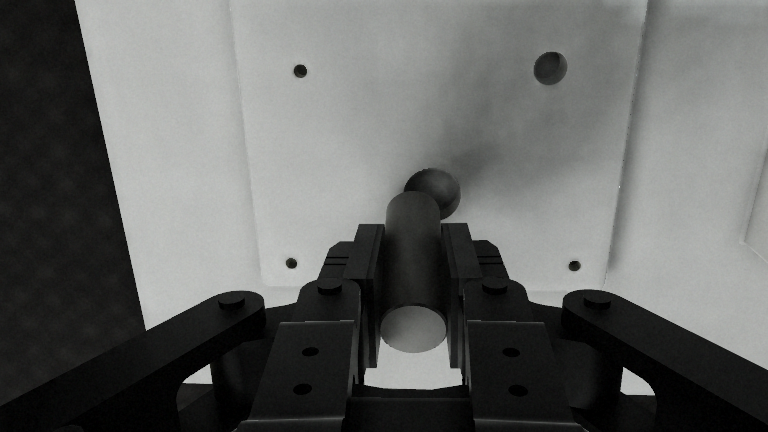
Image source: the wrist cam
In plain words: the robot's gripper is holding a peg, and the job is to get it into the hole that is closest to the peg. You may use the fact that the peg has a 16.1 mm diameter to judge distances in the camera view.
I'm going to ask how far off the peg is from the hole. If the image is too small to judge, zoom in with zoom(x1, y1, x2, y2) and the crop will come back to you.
zoom(250, 120, 500, 370)
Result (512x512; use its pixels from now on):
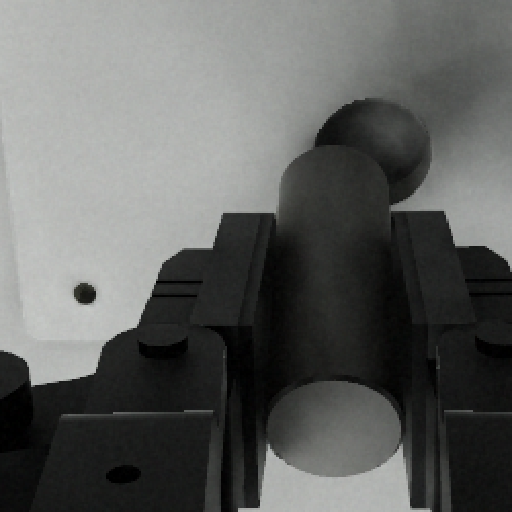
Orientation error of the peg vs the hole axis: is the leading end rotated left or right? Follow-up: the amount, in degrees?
Left, 1°
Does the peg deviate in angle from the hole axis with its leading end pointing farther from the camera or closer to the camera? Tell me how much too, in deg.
Closer, 10°
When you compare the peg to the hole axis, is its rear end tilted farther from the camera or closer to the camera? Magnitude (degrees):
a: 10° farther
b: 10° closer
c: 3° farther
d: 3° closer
a
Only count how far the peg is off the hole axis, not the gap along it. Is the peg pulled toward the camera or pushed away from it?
pushed
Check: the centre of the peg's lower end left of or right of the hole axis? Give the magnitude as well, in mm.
Left, 6 mm
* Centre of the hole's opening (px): (372,154)
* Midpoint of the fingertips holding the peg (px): (333,301)
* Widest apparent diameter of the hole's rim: 117 px
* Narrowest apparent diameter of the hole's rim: 107 px
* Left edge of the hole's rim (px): (314,154)
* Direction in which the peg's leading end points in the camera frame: [0.04, -0.55, 0.83]
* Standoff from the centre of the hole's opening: 4 mm
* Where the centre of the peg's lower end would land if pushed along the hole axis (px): (334,180)
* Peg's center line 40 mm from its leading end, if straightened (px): (328,326)
